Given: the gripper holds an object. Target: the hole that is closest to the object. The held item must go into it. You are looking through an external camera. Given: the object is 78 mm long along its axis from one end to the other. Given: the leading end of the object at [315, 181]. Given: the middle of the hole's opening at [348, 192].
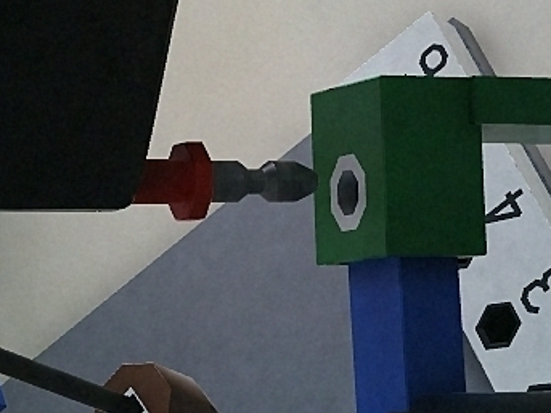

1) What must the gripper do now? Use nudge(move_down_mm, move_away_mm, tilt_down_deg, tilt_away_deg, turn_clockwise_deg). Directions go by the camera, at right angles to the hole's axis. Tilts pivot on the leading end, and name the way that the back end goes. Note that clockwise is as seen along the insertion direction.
nudge(1.6, -0.4, -1, -1, 0)
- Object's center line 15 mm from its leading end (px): [221, 181]
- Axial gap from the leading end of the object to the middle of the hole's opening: 5.2 mm
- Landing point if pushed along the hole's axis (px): [347, 181]
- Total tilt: 1°
